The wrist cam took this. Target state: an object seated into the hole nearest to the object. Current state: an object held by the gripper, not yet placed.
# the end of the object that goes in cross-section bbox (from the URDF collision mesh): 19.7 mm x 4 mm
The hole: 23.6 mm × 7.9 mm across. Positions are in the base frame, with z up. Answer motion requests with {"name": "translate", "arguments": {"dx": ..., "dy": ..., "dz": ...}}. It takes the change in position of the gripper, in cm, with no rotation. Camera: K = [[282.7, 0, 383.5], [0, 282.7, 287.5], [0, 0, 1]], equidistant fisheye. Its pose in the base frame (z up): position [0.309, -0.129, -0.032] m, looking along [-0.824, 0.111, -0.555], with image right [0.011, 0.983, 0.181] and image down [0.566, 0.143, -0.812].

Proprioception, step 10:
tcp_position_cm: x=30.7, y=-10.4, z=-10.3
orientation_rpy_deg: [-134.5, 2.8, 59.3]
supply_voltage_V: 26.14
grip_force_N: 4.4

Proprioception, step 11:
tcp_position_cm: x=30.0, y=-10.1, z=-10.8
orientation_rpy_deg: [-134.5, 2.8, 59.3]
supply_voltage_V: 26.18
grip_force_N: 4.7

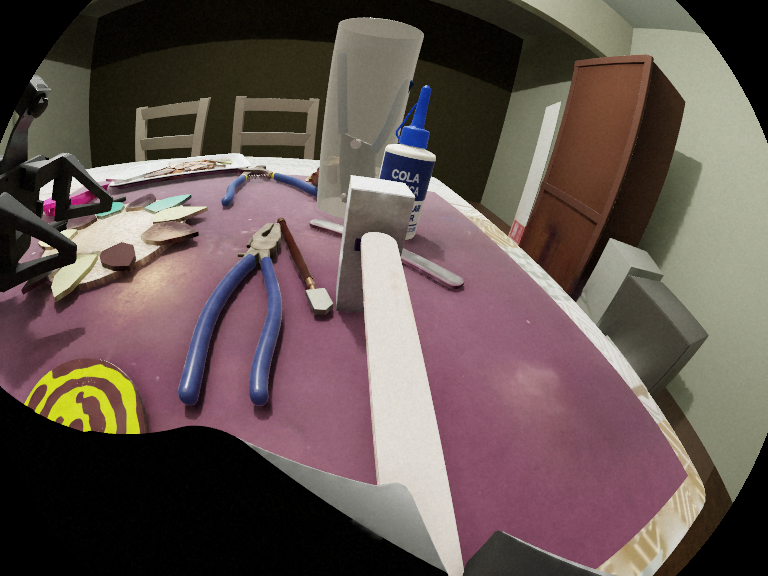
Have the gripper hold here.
{"name": "translate", "arguments": {"dx": 0.0, "dy": 0.0, "dz": 0.0}}
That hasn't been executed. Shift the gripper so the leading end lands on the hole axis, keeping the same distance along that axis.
{"name": "translate", "arguments": {"dx": 0.0, "dy": 0.2, "dz": -1.2}}
